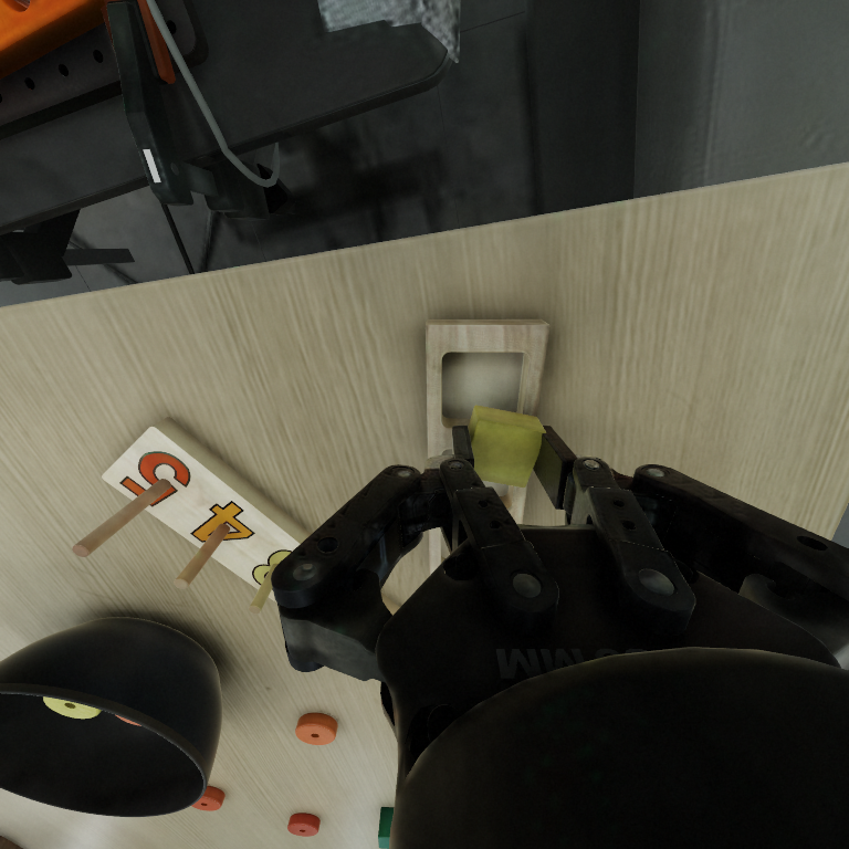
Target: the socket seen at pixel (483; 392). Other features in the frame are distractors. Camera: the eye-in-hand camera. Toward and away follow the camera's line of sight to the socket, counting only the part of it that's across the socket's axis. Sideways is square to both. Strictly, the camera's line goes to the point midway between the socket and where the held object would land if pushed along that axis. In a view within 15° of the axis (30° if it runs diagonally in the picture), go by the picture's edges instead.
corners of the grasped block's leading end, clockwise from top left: [474, 403], [537, 416], [517, 468], [458, 458]
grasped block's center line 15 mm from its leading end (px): [502, 453]
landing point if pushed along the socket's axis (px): [496, 434]

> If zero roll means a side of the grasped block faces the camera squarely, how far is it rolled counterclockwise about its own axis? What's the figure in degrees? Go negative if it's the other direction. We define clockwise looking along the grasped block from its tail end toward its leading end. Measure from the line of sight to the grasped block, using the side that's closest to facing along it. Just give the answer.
-32

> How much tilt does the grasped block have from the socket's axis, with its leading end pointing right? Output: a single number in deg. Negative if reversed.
0

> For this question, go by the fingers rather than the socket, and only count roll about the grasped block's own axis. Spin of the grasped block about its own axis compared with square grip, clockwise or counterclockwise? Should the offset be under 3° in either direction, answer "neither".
clockwise

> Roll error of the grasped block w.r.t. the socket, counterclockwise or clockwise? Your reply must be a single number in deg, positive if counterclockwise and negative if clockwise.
-11

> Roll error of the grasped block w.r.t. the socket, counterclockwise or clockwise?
clockwise

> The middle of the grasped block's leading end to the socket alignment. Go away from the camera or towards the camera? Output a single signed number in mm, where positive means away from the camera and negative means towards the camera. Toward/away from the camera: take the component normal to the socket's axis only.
-24.0

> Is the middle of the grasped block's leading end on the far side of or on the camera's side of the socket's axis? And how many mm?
far side, 24.0 mm

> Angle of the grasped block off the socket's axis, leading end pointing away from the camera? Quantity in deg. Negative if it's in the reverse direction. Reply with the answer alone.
0
